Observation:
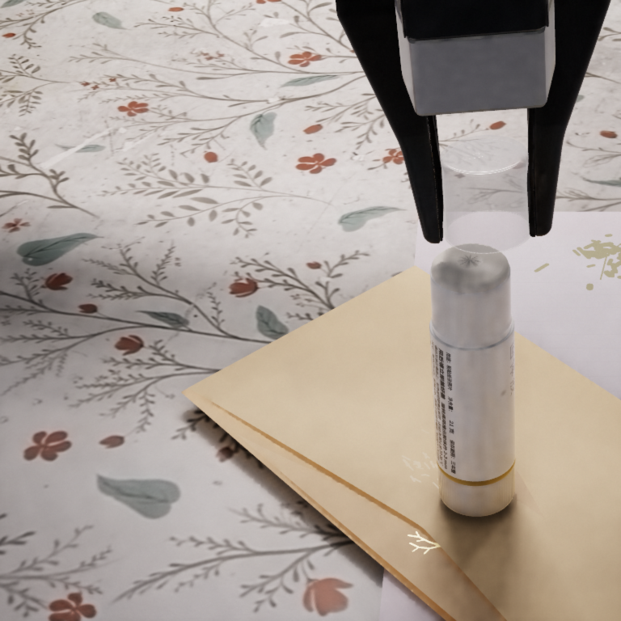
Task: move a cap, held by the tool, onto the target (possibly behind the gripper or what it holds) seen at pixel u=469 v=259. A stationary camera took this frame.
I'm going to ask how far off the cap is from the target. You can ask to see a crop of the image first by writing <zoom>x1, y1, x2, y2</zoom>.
<zoom>430, 140, 610, 320</zoom>
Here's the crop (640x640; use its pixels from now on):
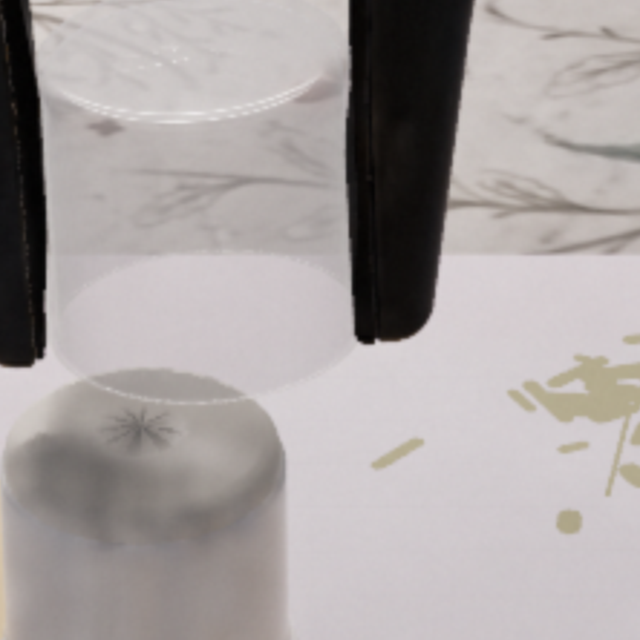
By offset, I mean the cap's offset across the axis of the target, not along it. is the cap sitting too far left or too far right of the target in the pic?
too far right
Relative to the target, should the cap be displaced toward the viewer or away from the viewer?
Toward the viewer
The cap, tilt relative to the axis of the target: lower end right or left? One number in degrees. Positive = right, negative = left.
2
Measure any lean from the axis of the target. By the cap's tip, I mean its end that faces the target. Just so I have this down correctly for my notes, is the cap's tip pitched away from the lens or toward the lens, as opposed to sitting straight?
Toward
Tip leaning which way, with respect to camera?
Toward the camera.
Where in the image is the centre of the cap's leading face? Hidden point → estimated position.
(207, 325)
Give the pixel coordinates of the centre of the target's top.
(141, 425)
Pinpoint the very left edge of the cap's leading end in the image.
(47, 334)
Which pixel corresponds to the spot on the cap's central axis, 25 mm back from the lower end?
(190, 52)
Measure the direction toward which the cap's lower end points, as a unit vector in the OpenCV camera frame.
[0.11, 0.84, 0.52]
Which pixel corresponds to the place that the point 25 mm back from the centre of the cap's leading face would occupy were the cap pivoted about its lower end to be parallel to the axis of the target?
(201, 66)
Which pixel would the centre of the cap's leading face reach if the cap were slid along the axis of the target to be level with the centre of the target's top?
(208, 375)
